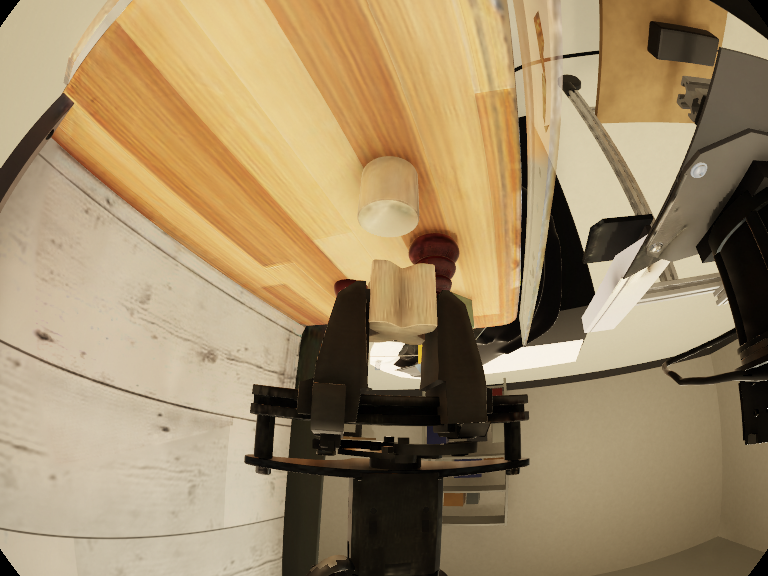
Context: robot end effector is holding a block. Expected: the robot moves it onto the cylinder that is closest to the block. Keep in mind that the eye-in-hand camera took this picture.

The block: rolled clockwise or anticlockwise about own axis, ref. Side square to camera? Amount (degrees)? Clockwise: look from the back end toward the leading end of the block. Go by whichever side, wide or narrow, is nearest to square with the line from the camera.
clockwise, 9 degrees
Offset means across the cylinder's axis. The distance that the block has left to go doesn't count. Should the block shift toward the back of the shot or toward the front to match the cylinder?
Toward the back
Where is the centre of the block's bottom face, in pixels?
[399, 276]
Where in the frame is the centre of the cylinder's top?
[388, 220]
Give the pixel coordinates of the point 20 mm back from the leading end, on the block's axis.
[398, 323]
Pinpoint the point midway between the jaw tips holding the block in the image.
[399, 298]
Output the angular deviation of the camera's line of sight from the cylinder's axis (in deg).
51 degrees
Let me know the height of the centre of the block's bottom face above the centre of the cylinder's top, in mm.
31.8 mm
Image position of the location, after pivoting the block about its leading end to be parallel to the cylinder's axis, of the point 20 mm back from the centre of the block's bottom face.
[398, 323]
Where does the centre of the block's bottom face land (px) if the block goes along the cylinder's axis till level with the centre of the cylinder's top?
[399, 215]
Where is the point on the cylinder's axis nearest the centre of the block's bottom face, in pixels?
[385, 280]
